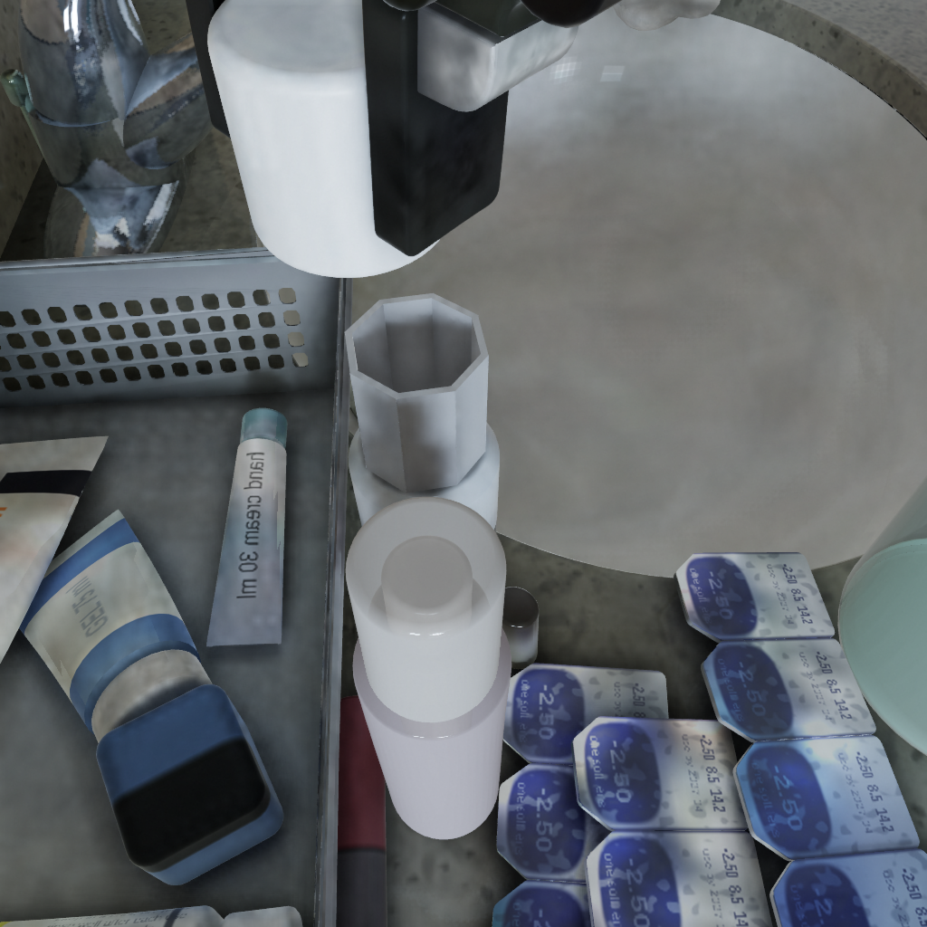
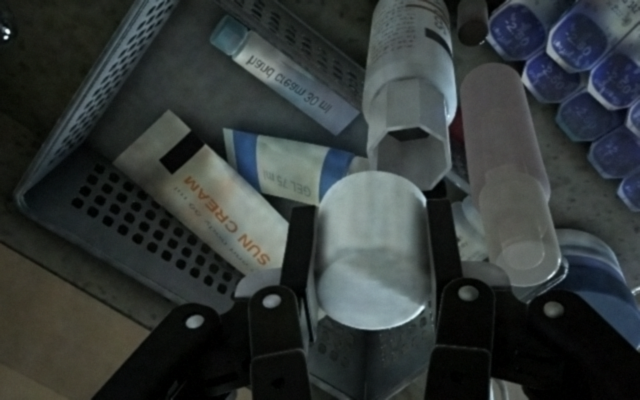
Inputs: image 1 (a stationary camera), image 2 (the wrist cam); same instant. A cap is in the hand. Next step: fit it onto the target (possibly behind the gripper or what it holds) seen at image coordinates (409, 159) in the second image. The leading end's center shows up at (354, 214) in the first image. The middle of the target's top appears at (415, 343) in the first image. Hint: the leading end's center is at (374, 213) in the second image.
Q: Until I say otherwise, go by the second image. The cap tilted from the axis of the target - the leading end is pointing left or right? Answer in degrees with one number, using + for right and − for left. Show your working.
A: Leading end at (374, 213)
30 mm back along its center line: (372, 280)
If it were straight, that would be at (370, 279)
The difference has a component of 2.2 px right
At about 3.62 px/mm, that's 2.2 / 3.62 = 0.6 mm
Its rear end leans asin(0.6 / 30) = 1° that way, so its leading end points left
So: -1
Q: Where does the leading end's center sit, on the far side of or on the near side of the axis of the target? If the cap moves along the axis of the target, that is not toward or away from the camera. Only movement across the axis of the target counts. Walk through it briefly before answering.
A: The second image: leading end at (374, 213), target at (409, 159)
The first image: leading end at (354, 214), target at (415, 343)
Let g be the gap along the axis, d the offset away from the second image's camera, and s the offset to the right in the second image
s ≈ -10.8 mm
In the second image it looks 16.5 mm out along the axis: 0.55 g + 0.84 d + 0.03 s = 16.5
In the first image it looks 22.7 mm out along the axis: 0.69 g - 0.46 d - 0.56 s = 22.7
Solving: g = 26.1 mm, d = 2.9 mm
So: far side
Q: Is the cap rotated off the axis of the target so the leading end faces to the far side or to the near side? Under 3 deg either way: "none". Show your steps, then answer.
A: Leading end at (374, 213)
30 mm back along its center line: (372, 280)
If it were straight, that would be at (370, 279)
The difference has a component of 1.1 px to the far side
At about 2.67 px/mm, that's 1.1 / 2.67 = 0.4 mm
Its rear end leans asin(0.4 / 30) = 1° that way, so its leading end points to the near side
So: none
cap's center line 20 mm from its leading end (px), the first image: (339, 109)
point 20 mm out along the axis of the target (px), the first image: (410, 264)
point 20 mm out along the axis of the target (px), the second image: (409, 194)
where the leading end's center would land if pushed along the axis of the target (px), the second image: (376, 166)
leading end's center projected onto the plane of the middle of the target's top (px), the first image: (368, 322)
